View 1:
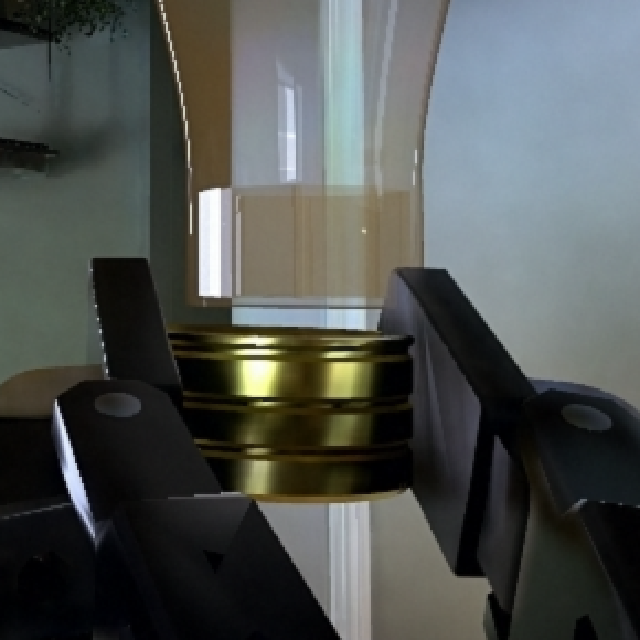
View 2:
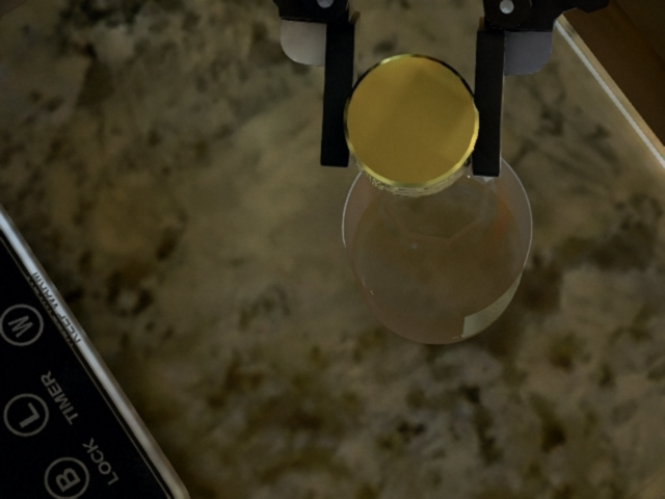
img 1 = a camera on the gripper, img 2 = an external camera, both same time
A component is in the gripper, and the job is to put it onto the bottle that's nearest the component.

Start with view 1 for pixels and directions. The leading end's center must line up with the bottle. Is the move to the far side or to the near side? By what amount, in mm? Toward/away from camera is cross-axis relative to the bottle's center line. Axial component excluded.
far side, 15.7 mm

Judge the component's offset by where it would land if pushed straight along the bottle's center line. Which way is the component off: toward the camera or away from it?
Toward the camera, 15.7 mm.

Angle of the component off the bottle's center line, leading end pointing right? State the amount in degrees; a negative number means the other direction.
0.9
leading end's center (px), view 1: [273, 330]
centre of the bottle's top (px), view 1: [303, 305]
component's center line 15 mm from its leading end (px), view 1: [272, 451]
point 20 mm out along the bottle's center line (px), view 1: [305, 453]
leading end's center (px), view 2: [412, 131]
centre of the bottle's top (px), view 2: [437, 190]
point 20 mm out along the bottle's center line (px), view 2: [437, 179]
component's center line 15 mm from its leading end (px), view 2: [411, 122]
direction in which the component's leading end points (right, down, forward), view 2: [0.06, 0.11, 0.99]
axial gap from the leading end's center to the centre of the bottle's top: 2.8 mm
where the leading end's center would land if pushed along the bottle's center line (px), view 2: [412, 133]
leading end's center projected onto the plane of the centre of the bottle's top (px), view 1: [273, 308]
